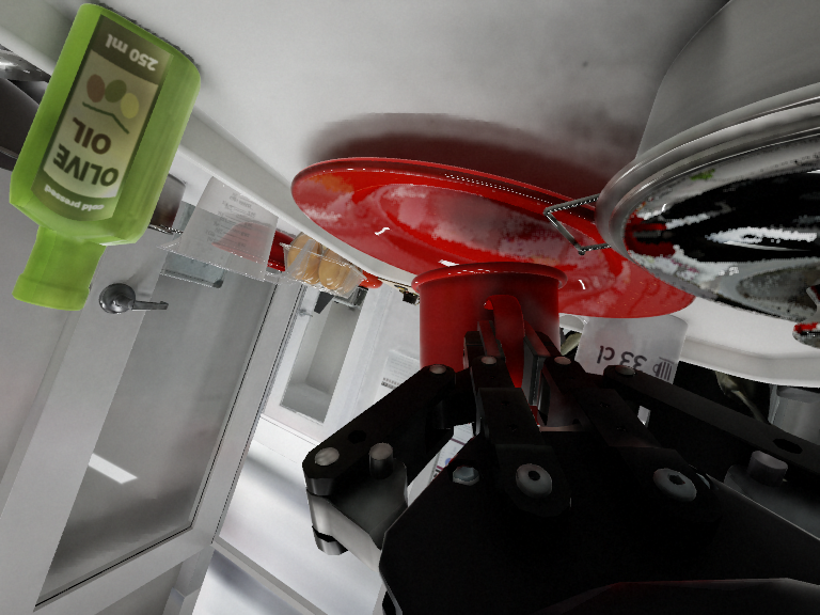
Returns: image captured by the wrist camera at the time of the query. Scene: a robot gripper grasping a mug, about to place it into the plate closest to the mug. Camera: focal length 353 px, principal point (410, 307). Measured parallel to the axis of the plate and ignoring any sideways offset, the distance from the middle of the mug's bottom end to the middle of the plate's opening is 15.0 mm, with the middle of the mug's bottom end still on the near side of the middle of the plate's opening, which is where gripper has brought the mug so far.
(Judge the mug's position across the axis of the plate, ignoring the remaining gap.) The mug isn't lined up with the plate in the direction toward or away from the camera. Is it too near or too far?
Too near

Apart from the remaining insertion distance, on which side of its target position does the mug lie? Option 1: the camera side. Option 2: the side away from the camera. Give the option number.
1

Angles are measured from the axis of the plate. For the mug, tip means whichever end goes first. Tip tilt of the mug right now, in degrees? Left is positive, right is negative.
+18°

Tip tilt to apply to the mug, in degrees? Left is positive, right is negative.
-18°

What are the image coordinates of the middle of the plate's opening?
(474, 263)

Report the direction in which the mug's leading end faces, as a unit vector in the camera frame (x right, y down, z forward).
[0.01, -0.99, 0.12]

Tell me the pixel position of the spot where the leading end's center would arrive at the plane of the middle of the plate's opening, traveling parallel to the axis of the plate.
(493, 255)

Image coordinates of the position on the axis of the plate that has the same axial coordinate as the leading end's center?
(468, 283)
